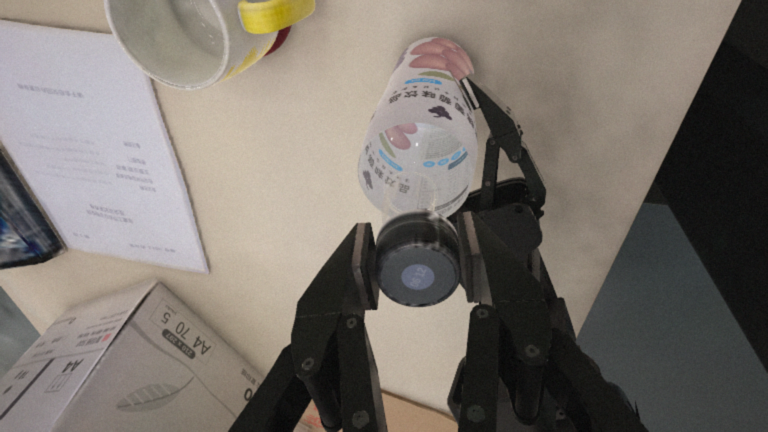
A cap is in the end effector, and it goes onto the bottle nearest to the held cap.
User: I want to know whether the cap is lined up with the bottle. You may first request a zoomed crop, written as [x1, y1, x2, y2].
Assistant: [330, 70, 590, 330]
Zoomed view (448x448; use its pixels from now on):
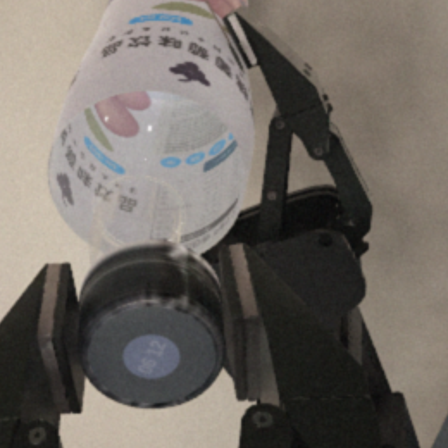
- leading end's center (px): x=150, y=299
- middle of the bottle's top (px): x=132, y=254
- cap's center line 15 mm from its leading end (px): x=151, y=341
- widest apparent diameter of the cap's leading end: 141 px
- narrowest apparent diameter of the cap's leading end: 115 px
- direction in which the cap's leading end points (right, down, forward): [0.05, -0.53, 0.85]
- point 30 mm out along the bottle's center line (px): x=117, y=330
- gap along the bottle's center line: 35 mm
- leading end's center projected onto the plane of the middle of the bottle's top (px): x=163, y=209
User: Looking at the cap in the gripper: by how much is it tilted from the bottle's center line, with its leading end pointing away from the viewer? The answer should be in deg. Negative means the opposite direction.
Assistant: 8
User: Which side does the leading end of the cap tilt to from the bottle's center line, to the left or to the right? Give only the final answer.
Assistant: left
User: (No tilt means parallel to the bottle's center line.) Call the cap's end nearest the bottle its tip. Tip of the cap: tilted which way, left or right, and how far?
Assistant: 6° to the left
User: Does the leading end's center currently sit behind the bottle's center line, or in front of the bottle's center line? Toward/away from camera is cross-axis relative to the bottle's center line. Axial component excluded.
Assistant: in front
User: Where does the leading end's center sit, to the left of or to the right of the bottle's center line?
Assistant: right
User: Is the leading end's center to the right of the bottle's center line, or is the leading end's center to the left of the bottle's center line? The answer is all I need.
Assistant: right
